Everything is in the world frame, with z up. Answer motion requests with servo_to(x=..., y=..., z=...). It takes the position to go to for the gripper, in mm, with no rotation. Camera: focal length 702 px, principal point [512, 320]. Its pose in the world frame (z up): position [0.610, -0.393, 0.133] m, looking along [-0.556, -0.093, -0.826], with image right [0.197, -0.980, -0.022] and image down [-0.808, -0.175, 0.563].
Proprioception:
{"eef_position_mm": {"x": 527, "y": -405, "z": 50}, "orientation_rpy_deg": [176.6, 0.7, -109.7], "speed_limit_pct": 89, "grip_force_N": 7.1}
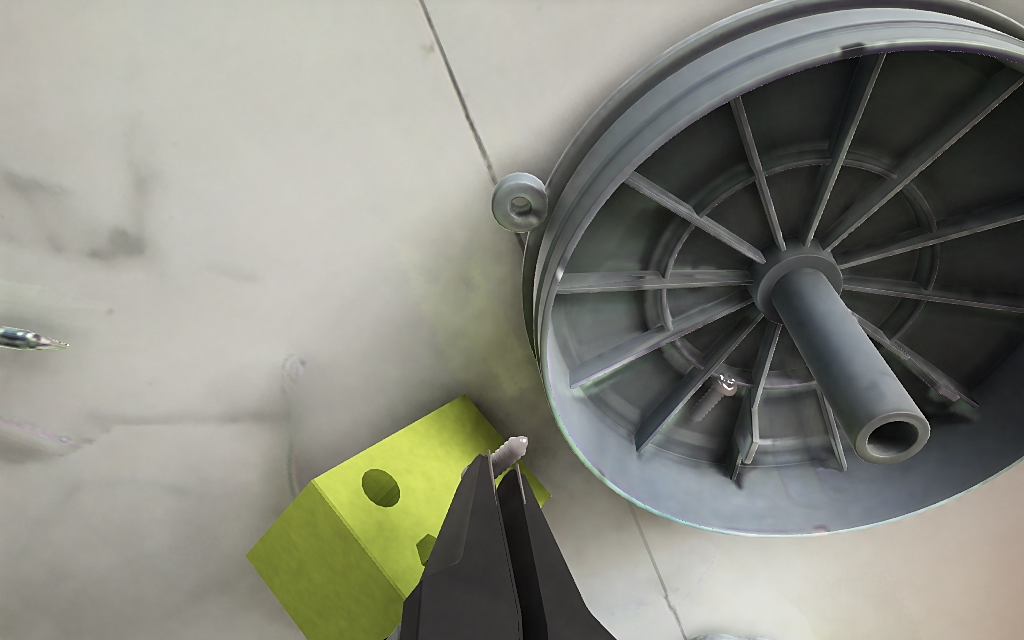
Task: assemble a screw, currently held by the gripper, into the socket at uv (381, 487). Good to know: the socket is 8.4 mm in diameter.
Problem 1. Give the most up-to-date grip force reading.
7.1 N
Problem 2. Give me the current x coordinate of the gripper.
527 mm
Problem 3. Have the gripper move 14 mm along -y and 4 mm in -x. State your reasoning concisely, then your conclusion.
Now at {"x": 527, "y": -405, "z": 50}
Move by {"x": -4, "y": -14, "z": 0}
x: 527 - 4 = 523
y: -405 - 14 = -419
z: 50 + 0 = 50
So: servo_to(x=523, y=-419, z=50)
